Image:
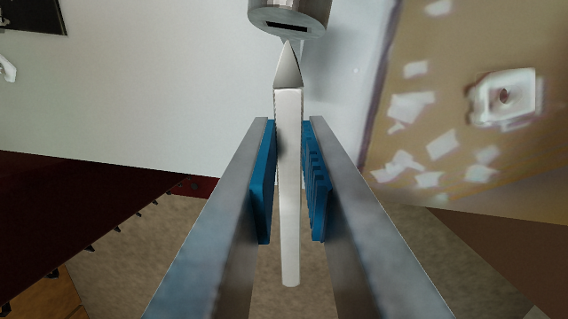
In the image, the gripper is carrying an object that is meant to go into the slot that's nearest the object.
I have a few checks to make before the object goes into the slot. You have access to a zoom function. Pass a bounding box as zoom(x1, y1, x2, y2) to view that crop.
zoom(240, 0, 400, 160)
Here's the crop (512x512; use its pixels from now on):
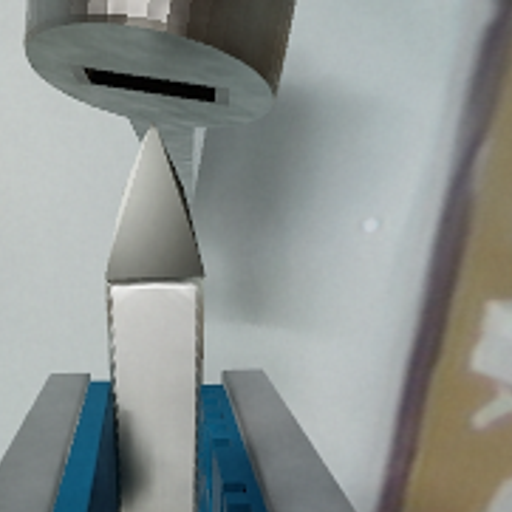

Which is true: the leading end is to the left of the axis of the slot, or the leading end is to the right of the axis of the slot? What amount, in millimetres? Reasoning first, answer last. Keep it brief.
Leading end at (152, 119), slot at (150, 85)
Gap along the axis ≈ 3.2 mm
Pushed straight in, it lands at (157, 86)
Its miss has a component of 6.6 px to the right
Scale that way ≈ 8.81 px/mm
Offset = 6.6 / 8.81 = 0.7 mm
So: 0.7 mm right

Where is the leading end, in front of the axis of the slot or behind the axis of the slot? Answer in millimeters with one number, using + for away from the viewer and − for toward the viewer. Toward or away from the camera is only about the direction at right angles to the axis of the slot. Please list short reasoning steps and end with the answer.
Leading end at (152, 119), slot at (150, 85)
Gap along the axis ≈ 3.2 mm
Pushed straight in, it lands at (157, 86)
Its miss has a component of 0.3 px toward the viewer
Scale that way ≈ 3.16 px/mm
Offset = 0.3 / 3.16 = 0.1 mm
So: -0.1

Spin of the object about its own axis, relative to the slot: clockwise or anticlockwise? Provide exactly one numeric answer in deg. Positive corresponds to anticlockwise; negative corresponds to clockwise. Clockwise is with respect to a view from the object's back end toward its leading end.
-6

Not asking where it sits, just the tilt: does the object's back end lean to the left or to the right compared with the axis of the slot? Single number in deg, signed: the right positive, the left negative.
11

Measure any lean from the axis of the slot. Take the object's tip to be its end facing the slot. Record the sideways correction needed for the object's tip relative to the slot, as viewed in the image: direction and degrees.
Right, 11°

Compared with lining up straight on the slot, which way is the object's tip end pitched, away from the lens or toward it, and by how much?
Toward the lens, 3°

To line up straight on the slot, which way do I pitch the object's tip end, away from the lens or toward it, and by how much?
Away from the lens, 3°
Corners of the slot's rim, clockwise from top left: (82, 67), (215, 87), (215, 102), (90, 83)
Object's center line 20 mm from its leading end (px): (155, 302)
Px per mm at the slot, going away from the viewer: 3.2
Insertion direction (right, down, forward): [0.16, -0.93, -0.34]
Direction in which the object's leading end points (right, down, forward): [-0.03, -0.92, -0.40]
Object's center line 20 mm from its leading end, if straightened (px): (126, 300)
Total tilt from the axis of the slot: 11°
